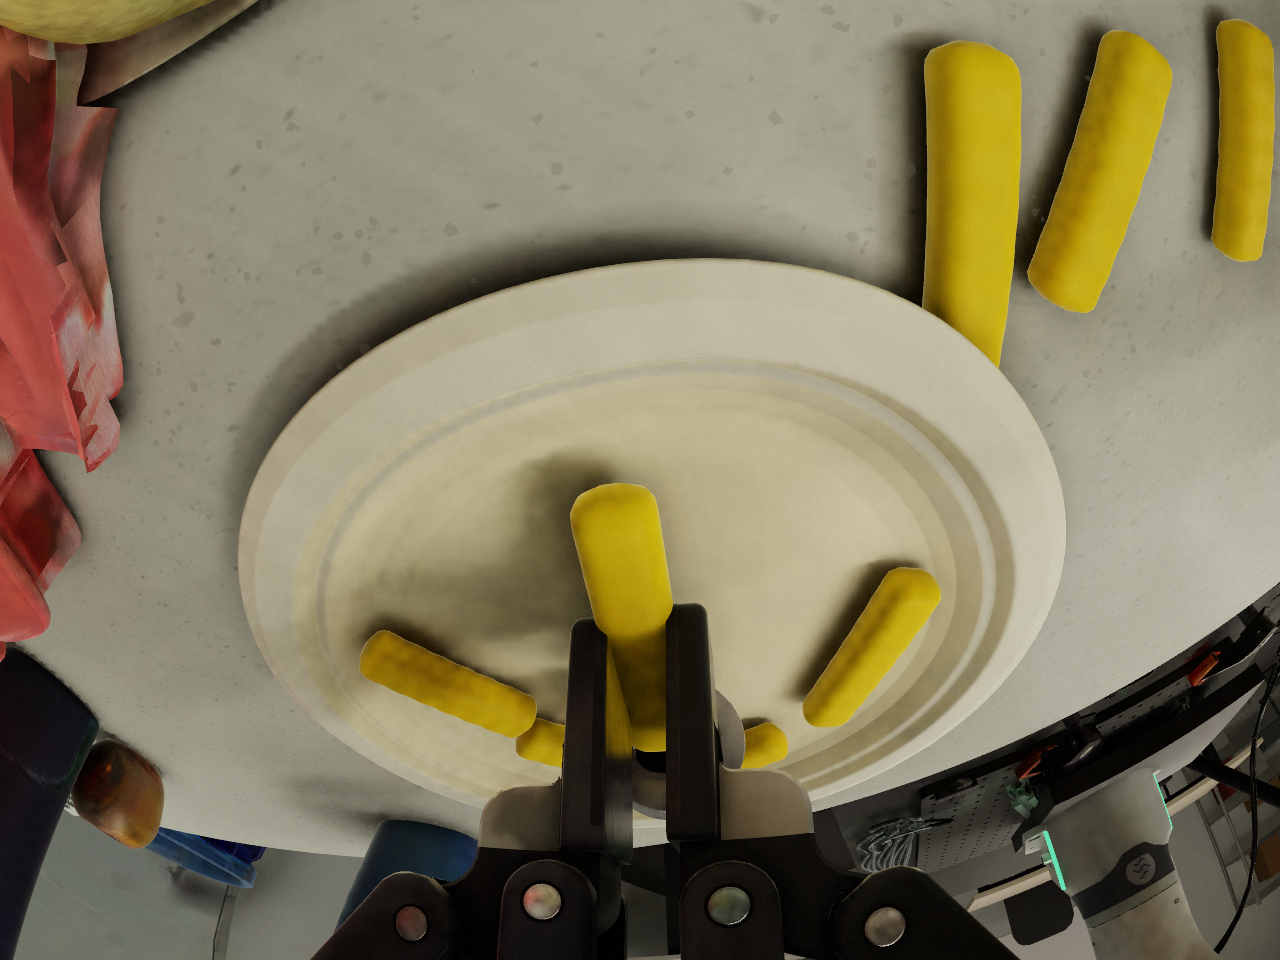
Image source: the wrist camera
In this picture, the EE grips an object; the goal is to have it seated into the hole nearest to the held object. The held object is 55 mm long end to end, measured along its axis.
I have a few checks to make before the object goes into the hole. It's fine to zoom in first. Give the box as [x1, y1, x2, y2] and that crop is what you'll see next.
[470, 550, 810, 890]
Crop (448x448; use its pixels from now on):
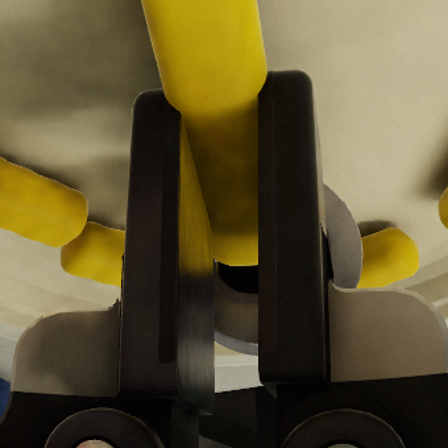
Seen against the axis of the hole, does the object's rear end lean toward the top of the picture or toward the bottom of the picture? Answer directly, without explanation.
Up
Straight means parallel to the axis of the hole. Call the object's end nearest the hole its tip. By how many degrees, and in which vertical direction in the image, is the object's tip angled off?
24.5° down
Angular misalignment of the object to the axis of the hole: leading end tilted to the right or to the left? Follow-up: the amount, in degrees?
7.4° right
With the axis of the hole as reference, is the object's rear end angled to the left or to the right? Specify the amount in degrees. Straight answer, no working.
7.4° left
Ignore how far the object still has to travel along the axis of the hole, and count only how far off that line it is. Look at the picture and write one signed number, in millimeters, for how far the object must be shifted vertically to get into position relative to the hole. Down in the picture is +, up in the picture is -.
-0.7 mm
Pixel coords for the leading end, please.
[252, 249]
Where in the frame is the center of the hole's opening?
[267, 252]
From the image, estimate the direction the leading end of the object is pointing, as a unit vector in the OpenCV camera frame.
[0.15, 0.89, 0.42]
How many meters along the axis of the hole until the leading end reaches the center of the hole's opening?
Can't tell exactly when looking along the axis: roughly 0.0000 to 0.0100 m. A look from the side would settle it.
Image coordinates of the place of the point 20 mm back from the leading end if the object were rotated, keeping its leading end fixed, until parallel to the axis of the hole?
[253, 212]
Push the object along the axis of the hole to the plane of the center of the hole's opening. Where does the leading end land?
[251, 257]
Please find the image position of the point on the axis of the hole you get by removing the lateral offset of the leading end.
[268, 245]
